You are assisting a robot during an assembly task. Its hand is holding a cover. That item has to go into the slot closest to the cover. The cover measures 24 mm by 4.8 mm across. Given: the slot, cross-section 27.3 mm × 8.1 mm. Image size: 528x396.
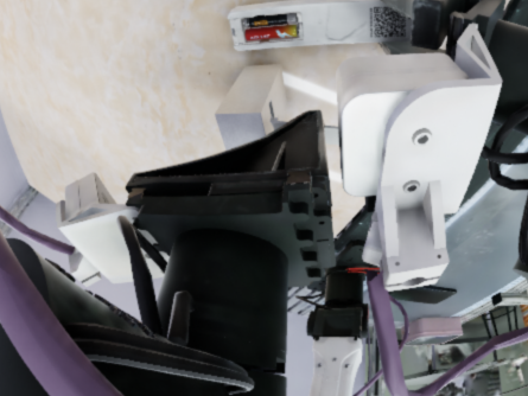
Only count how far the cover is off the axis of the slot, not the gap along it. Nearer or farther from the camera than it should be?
nearer
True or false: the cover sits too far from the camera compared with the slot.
False
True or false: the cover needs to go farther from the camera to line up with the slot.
True
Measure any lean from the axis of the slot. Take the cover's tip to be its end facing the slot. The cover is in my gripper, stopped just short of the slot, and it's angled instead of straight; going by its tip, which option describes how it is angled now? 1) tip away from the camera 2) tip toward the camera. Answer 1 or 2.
1
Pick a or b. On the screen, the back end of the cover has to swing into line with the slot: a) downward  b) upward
b
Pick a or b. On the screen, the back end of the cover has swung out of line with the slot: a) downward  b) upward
a
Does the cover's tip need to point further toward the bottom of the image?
Yes
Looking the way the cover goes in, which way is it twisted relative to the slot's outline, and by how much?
Counterclockwise, 23°
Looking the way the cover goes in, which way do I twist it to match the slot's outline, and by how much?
Clockwise, 23°
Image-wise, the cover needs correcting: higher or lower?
Higher
